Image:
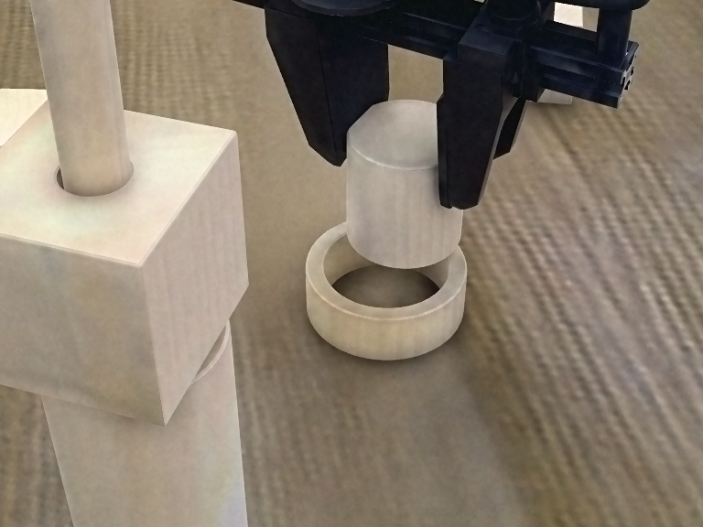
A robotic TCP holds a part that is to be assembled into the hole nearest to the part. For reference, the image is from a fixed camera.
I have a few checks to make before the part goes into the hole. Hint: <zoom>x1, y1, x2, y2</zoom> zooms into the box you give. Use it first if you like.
<zoom>300, 130, 550, 380</zoom>
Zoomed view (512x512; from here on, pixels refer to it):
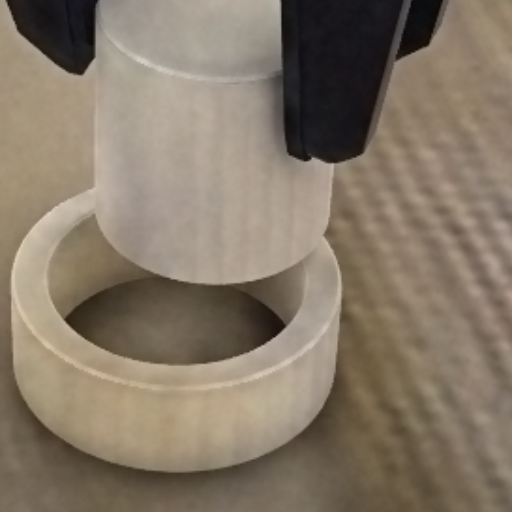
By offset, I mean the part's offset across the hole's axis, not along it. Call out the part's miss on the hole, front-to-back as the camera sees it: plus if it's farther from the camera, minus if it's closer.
+3 mm
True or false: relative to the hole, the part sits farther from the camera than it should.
True
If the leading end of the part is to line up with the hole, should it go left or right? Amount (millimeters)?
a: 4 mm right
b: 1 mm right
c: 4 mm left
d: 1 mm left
c
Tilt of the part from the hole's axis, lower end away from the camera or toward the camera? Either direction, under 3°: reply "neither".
neither
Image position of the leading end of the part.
(211, 208)
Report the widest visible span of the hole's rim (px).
260 px
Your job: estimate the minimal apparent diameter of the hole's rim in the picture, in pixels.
169 px
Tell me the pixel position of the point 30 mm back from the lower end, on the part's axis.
(221, 9)
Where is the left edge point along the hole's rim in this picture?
(46, 269)
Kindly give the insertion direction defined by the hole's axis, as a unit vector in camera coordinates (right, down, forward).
[0.00, 0.76, 0.65]
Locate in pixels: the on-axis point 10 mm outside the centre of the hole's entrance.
(178, 212)
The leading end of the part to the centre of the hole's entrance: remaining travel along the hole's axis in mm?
8 mm
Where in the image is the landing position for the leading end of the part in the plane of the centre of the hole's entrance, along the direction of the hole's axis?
(209, 259)
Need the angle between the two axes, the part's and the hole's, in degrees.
1°
